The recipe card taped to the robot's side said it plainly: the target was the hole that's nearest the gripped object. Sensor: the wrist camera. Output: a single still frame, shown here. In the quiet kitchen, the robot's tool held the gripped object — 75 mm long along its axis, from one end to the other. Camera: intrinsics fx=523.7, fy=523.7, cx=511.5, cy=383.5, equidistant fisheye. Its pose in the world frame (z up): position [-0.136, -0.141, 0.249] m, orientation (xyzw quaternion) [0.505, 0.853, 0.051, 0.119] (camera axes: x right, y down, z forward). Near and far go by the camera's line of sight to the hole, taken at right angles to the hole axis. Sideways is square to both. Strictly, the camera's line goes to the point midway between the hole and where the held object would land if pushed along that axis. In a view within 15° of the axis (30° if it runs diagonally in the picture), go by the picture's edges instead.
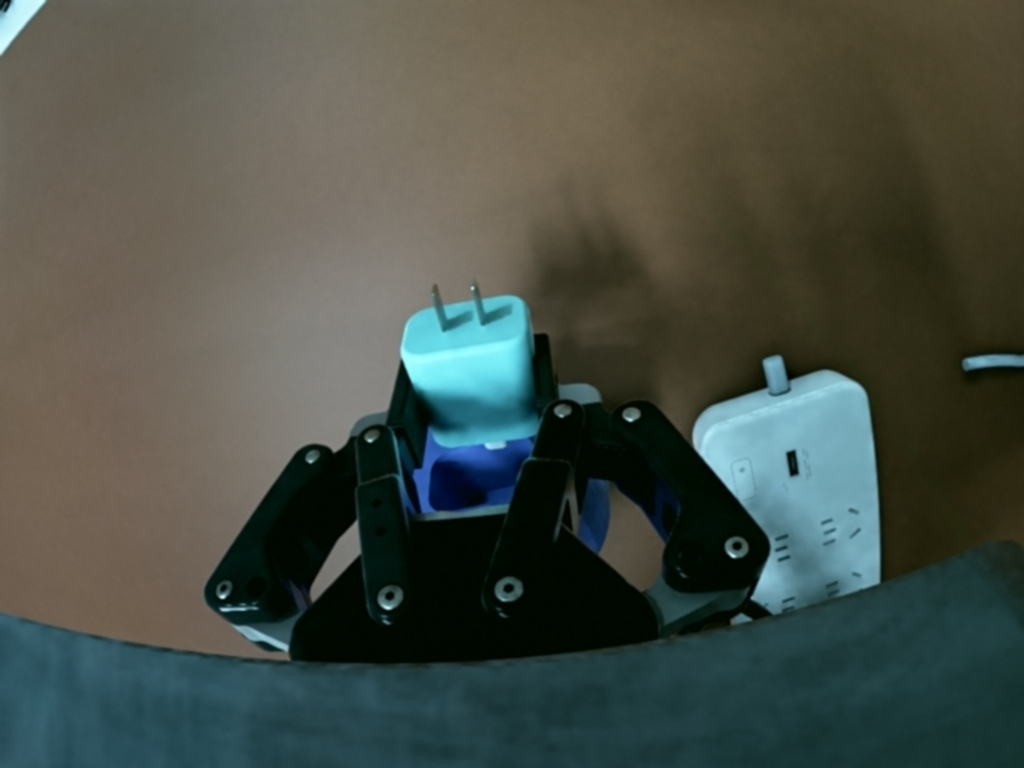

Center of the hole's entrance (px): (479,472)
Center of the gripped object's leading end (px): (497,445)
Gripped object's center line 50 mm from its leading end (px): (470,346)
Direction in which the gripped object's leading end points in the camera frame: [0.16, 0.74, 0.66]
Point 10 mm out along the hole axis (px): (469,457)
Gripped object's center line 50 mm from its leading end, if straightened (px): (443,355)
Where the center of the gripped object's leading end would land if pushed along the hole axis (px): (498,447)
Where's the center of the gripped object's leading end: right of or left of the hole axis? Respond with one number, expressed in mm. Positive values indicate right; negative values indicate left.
11.8
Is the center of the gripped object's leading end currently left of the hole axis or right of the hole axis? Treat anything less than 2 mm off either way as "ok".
Right
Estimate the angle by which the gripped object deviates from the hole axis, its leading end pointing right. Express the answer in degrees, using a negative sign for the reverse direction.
-10
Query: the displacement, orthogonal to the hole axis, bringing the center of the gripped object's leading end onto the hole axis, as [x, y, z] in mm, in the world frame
[9.8, -1.7, 8.7]
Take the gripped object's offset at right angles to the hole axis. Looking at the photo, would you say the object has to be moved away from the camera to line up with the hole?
No
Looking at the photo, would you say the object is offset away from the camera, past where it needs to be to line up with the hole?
Yes
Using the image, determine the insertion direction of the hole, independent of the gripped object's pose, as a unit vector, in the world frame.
[0.58, 0.61, -0.54]
